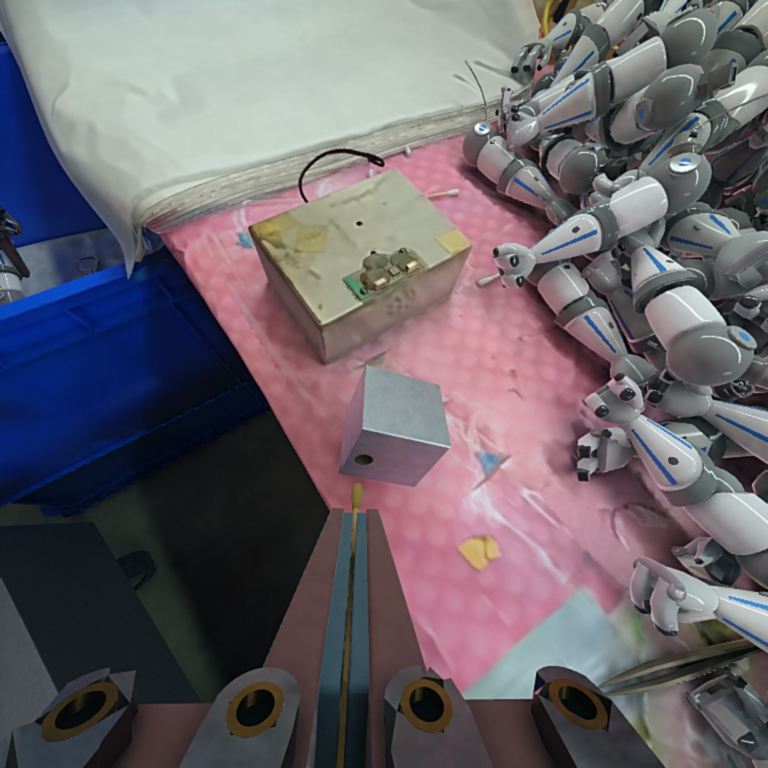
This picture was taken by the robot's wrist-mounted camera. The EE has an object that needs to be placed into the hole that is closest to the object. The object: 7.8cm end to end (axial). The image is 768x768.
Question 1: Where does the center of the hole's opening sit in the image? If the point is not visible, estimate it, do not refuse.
(363, 459)
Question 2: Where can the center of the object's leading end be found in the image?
(357, 484)
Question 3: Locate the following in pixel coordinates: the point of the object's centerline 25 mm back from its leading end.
(354, 537)
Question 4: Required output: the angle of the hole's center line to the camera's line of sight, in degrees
58
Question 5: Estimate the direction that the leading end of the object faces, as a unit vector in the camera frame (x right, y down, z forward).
[-0.02, -0.48, 0.88]
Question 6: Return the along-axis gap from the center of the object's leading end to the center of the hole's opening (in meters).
0.0157
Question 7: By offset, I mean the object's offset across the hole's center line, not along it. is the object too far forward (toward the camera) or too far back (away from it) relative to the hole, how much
too far forward, 5.7 mm
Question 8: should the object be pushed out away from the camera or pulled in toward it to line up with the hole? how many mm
pushed out away from the camera, 5.7 mm
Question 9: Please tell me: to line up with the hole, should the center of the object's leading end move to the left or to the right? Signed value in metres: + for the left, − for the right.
-0.0022
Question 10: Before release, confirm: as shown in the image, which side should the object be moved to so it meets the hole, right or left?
Right
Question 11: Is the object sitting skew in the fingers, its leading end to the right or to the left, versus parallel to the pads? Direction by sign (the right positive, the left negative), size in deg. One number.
0
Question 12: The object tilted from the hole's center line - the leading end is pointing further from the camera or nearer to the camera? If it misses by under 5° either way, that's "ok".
further
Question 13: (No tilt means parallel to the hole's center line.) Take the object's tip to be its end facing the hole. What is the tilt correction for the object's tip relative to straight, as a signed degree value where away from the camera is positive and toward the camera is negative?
-16°
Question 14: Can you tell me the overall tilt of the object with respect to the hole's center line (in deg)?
16
